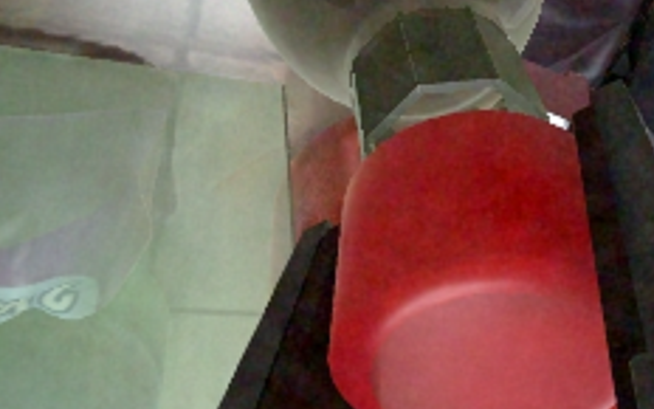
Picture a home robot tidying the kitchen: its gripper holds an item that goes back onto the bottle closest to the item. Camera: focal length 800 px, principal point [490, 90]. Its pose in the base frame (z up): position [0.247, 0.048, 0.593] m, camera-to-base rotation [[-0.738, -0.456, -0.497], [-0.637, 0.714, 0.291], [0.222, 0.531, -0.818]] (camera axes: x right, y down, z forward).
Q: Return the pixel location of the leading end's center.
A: [477, 205]
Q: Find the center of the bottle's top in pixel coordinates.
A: [458, 159]
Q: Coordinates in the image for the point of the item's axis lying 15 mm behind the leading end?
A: [487, 307]
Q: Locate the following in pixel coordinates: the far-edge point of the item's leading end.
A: [503, 288]
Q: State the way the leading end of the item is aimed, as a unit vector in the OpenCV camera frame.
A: [-0.08, -0.58, 0.81]
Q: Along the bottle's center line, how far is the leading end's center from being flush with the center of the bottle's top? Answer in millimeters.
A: 11.1 mm
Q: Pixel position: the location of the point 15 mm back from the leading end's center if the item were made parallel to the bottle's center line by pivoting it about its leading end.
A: [507, 300]
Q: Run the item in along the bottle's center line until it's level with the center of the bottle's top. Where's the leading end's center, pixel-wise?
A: [459, 150]
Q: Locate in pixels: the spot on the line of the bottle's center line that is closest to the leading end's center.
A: [476, 215]
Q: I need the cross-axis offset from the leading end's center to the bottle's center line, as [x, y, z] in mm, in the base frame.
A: [-0.9, 1.3, 0.0]
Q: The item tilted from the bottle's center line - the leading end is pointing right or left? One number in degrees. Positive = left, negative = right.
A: -9
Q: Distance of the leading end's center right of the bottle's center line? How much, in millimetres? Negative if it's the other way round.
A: 0.5
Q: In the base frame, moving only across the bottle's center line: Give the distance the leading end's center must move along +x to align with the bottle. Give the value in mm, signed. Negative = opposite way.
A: -0.9
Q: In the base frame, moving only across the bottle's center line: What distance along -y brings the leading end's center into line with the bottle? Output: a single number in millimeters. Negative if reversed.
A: -1.3
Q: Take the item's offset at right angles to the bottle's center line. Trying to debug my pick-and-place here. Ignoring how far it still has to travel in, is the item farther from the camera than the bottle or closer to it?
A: Closer
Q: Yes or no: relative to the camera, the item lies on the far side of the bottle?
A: No
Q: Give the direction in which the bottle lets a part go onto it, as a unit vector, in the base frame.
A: [0.00, 0.00, -1.00]
